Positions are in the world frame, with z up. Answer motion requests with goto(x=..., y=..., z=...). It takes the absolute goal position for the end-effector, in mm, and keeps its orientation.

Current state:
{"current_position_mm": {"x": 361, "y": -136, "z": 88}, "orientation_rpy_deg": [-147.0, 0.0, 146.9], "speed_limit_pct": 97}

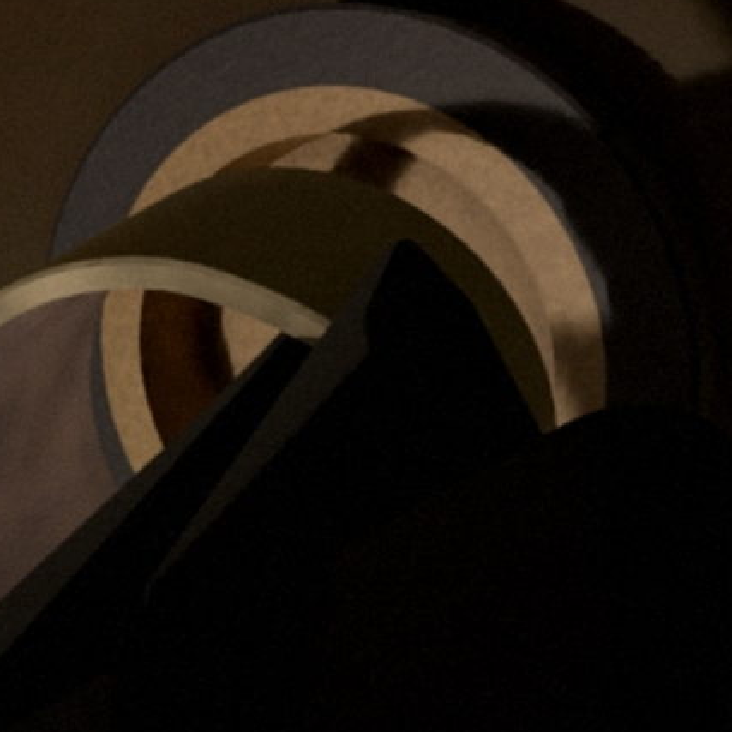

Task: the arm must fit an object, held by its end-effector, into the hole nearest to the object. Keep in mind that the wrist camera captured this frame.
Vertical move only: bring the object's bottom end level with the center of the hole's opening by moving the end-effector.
goto(x=361, y=-136, z=54)
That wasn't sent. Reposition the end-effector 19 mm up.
goto(x=361, y=-136, z=107)
